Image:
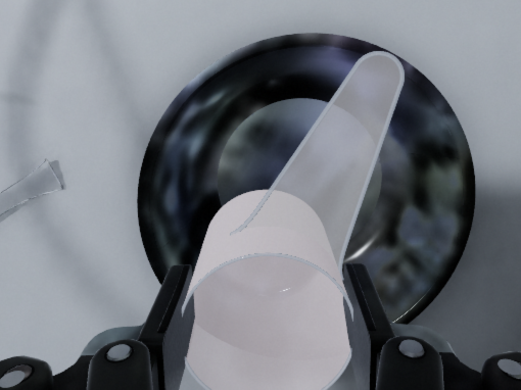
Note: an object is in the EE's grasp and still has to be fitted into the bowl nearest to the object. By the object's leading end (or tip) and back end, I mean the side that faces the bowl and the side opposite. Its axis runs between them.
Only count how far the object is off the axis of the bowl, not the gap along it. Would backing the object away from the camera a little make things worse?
Yes
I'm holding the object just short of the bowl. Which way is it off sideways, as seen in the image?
Left.
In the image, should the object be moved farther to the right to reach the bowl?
Yes
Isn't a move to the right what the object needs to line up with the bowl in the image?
Yes
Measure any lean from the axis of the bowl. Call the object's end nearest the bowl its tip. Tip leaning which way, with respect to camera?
Toward the camera.
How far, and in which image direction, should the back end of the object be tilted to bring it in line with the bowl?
4° to the right
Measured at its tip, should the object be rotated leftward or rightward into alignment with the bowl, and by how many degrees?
Leftward, 4°
